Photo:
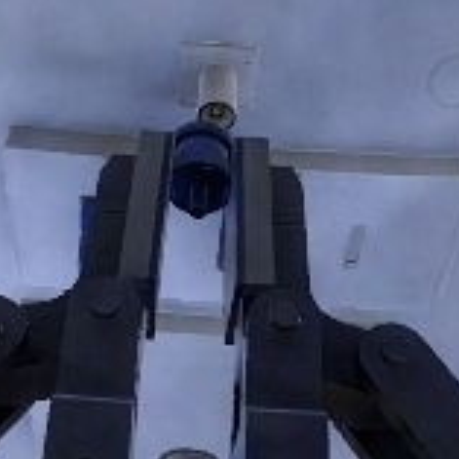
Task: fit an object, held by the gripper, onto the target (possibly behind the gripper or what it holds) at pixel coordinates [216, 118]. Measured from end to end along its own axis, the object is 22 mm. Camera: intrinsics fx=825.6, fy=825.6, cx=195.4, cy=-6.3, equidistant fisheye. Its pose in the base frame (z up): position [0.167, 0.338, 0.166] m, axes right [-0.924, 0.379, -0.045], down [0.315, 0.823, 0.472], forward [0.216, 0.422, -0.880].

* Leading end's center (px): (201, 147)
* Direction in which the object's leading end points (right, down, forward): [0.04, -0.40, 0.91]
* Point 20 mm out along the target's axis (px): (213, 179)
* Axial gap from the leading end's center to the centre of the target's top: 2.0 mm
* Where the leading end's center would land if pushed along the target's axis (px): (202, 142)
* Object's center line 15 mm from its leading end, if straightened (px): (198, 193)
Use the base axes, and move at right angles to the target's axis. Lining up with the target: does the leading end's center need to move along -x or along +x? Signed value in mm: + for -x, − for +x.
5.3
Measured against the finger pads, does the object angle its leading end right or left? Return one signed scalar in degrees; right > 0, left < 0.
1
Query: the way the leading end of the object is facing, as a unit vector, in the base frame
[0.03, 0.07, -1.00]
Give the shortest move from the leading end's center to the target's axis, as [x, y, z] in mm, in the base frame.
[-5.3, -5.0, 0.0]
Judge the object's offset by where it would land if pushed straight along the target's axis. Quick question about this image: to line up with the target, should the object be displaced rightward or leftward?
It should be displaced rightward.
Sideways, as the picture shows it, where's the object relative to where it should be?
Too far left
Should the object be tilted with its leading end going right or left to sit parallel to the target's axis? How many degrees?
0°
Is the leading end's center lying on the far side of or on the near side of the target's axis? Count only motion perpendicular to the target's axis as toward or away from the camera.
Far side
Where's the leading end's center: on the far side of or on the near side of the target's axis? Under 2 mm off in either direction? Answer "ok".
Far side
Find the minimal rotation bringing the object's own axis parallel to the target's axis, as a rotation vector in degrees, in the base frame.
[-4, 2, 0]
